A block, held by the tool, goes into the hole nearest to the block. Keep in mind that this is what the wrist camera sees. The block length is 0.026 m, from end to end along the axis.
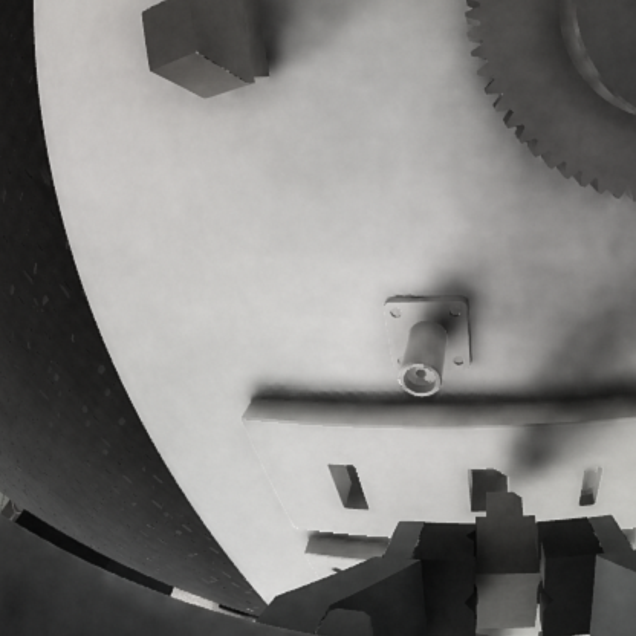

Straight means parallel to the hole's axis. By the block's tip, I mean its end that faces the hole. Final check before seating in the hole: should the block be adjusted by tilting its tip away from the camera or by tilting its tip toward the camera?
It should be adjusted by tilting its tip 9° toward the camera.

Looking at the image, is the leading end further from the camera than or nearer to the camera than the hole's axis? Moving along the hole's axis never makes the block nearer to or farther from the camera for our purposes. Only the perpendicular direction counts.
nearer

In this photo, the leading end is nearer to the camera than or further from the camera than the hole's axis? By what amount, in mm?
3.9 mm nearer
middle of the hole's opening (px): (488, 491)
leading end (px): (503, 516)
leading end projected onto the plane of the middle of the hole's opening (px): (502, 482)
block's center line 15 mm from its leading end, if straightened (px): (505, 569)
